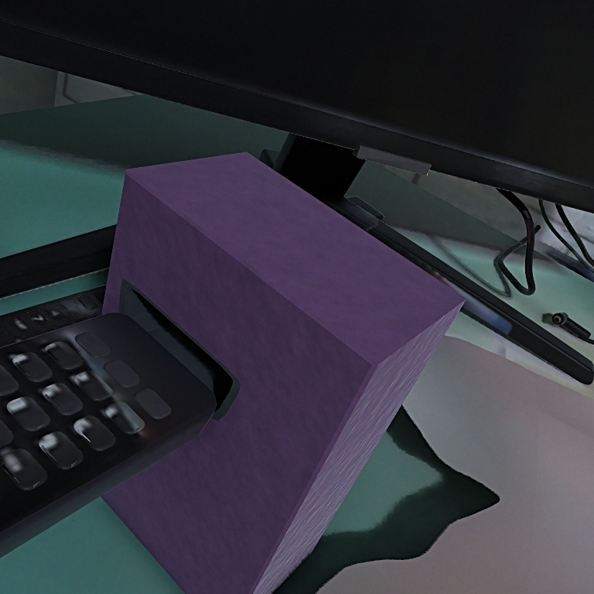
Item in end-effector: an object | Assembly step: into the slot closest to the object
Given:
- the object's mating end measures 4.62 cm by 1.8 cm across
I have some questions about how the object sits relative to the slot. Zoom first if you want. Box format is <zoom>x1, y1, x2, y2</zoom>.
<zoom>0, 120, 360, 480</zoom>
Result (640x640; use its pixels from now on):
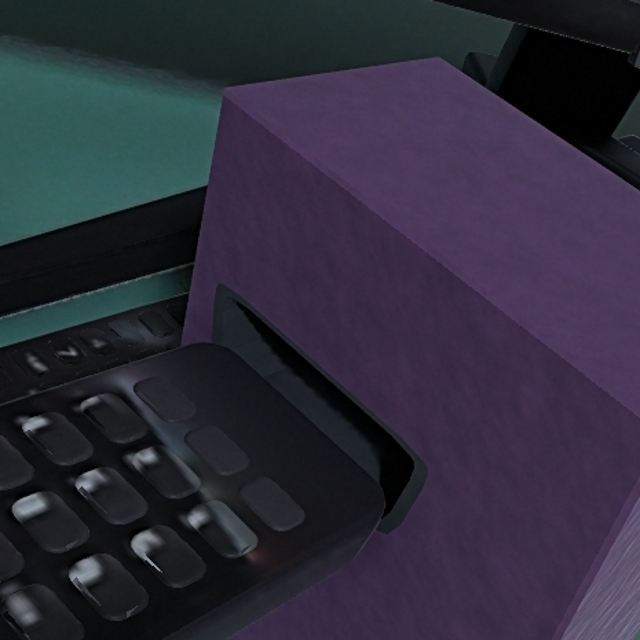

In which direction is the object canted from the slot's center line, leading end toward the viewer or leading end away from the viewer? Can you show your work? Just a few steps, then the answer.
If it were straight, the object would be seen about 56° from end-on
It's seen about 52° from end-on
Its back end leans 56 - 52 = 4° toward the viewer, so its leading end points away from the viewer
Final answer: Away

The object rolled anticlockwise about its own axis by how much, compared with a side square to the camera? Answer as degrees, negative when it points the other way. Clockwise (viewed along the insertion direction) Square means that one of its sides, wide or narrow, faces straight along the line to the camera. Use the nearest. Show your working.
Across its leading end, its midline runs from (216, 373) to (379, 526)
Square to the camera, that would run from (243, 334) to (345, 559)
So it's rolled about 33° anticlockwise
Final answer: 33

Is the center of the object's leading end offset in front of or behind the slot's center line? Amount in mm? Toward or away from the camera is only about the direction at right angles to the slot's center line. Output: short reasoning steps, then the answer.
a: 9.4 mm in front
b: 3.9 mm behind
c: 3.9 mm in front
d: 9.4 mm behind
Leading end at (294, 446), slot at (306, 411)
Gap along the axis ≈ 2.4 mm
Pushed straight in, it lands at (305, 441)
Its miss has a component of 13.5 px away from the viewer
Scale that way ≈ 3.45 px/mm
Offset = 13.5 / 3.45 = 3.9 mm
Final answer: b

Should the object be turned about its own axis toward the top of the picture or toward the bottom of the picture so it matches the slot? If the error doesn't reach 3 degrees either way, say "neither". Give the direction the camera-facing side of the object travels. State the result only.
neither

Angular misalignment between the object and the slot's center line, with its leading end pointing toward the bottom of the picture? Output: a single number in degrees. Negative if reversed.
1

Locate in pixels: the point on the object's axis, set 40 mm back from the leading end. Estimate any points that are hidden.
(79, 545)

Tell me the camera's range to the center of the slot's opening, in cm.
17.8 cm

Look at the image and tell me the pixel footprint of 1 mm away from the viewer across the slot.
3.5

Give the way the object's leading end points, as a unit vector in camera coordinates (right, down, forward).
[0.57, -0.24, 0.79]

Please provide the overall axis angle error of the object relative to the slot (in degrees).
4 degrees
